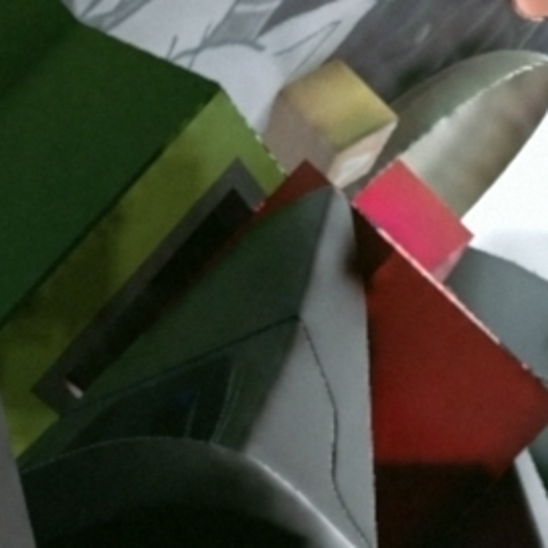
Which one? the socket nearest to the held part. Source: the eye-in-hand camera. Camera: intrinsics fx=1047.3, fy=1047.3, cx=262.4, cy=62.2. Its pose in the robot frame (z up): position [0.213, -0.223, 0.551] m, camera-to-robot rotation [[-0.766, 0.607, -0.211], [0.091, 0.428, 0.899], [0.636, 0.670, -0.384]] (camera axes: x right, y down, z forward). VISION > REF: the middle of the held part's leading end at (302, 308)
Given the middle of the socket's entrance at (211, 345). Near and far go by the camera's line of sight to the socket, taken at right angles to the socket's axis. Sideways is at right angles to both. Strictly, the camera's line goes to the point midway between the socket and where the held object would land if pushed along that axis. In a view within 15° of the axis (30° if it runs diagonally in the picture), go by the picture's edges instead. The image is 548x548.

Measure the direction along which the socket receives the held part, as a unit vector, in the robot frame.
[0.17, 0.51, -0.85]
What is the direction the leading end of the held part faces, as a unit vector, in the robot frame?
[-0.12, 0.72, -0.69]
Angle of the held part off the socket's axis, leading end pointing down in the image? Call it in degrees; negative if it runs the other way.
-13
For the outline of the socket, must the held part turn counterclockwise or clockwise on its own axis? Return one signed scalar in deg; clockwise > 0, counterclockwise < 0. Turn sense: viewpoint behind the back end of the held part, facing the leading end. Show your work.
Across its leading end, its midline runs from (225, 391) to (379, 226)
Matched to the socket, that would run from (215, 383) to (387, 235)
So it's rolled about 7° counterclockwise
So: 7
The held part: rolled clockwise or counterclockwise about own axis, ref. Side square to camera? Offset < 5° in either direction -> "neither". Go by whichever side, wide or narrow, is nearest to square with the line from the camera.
counterclockwise
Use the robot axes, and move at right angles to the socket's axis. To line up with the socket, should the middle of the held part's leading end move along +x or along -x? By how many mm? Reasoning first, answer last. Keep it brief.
Move down in the image ≈ 10.8 mm, along [0.96, 0.11, 0.26]
Move farther from the camera ≈ -0.4 mm, along [-0.22, 0.86, 0.47]
x: 10.8 × 0.96 + -0.4 × -0.22 = 10.5 mm
So: +x, 10.5 mm
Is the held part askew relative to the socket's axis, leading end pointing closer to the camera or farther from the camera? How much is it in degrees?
farther, 19°
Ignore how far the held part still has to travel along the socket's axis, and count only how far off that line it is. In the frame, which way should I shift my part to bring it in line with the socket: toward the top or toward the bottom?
bottom
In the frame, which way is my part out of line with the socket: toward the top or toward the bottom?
top
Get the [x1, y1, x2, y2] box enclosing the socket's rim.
[60, 186, 334, 494]
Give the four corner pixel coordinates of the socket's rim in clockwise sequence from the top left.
(233, 186), (334, 315), (190, 494), (60, 382)
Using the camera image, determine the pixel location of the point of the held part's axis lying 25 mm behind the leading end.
(373, 410)
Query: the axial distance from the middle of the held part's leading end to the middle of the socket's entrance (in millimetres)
9.6 mm
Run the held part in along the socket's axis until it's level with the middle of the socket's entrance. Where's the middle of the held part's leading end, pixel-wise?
(257, 279)
